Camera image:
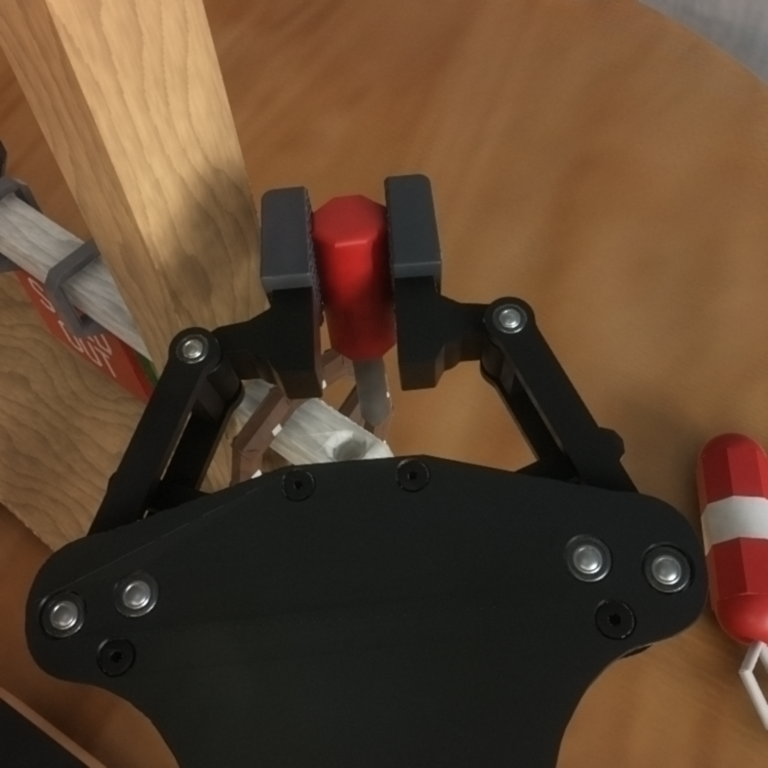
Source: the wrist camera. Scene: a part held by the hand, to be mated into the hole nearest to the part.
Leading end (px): (376, 422)
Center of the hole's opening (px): (346, 447)
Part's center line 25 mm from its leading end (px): (365, 343)
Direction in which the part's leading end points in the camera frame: [0.08, 0.64, 0.76]
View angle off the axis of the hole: 32°
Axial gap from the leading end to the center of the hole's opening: 15 mm
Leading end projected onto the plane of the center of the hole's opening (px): (381, 457)
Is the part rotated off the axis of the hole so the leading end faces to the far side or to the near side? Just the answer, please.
Near side
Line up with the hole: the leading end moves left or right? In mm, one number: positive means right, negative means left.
-8
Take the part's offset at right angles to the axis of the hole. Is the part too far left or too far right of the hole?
right
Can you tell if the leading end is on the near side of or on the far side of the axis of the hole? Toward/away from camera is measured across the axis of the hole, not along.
Near side
